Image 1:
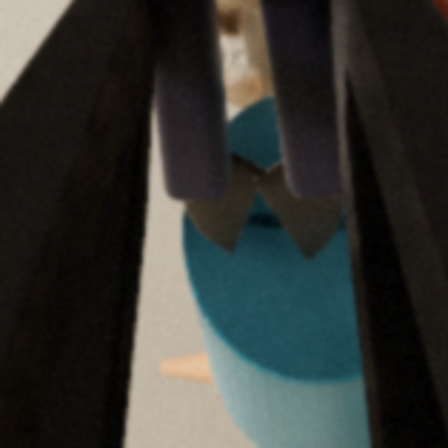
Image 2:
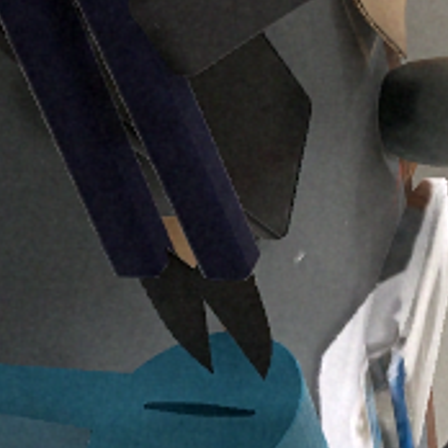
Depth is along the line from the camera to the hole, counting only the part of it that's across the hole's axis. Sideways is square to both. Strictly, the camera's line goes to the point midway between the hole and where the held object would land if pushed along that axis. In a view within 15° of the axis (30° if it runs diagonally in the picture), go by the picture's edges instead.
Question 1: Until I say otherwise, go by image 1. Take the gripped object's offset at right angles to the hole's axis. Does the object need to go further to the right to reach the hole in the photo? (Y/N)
Y
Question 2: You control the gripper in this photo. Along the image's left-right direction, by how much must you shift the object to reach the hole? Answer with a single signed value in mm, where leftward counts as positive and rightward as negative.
-6.8 mm
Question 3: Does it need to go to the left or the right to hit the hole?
right
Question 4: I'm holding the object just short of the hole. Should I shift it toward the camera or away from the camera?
I should shift it away from the camera.
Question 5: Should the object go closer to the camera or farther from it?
Farther
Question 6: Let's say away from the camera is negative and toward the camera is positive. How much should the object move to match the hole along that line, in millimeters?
-5.4 mm
